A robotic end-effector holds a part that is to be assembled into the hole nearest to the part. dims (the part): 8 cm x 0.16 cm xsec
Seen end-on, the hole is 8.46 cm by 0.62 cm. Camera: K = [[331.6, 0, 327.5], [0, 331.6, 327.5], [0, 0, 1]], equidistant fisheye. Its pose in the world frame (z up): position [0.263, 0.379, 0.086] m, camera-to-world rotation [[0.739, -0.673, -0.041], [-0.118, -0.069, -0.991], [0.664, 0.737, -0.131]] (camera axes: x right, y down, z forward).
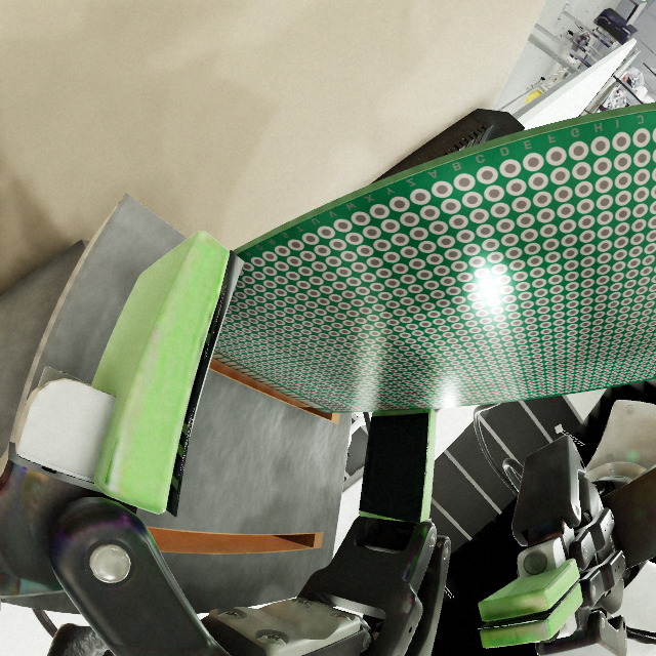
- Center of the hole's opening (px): (259, 380)
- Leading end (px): (247, 373)
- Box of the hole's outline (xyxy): [141, 312, 333, 420]
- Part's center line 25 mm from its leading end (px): (308, 366)
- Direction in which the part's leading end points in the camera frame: [-0.79, 0.17, 0.59]
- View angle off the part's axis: 39°
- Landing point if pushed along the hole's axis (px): (244, 373)
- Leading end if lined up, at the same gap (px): (262, 380)

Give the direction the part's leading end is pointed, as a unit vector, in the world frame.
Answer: [-0.72, -0.50, -0.48]

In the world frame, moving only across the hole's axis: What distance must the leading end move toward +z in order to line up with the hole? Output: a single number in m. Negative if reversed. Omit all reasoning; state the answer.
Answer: 0.004

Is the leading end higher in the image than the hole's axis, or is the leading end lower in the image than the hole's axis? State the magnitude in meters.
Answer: 0.003 m higher

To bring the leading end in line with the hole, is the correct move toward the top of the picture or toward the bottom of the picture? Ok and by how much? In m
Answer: 0.003 m down

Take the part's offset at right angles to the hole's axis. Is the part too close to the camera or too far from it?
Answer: Too close

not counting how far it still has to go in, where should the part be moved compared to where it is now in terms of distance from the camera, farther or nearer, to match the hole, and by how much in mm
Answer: farther, 6 mm

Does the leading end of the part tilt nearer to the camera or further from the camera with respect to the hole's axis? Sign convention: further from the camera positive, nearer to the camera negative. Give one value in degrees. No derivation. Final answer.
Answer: 2

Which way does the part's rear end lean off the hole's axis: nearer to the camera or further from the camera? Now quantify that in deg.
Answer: 2° nearer

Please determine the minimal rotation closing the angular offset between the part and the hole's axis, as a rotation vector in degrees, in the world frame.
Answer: [1, 0, -1]

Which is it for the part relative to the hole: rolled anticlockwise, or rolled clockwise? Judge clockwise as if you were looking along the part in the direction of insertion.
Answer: Clockwise

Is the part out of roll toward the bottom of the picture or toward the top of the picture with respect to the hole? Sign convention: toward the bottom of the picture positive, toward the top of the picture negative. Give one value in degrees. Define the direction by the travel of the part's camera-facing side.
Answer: -2

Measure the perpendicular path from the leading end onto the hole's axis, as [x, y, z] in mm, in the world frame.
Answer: [0.7, -5.2, 3.9]
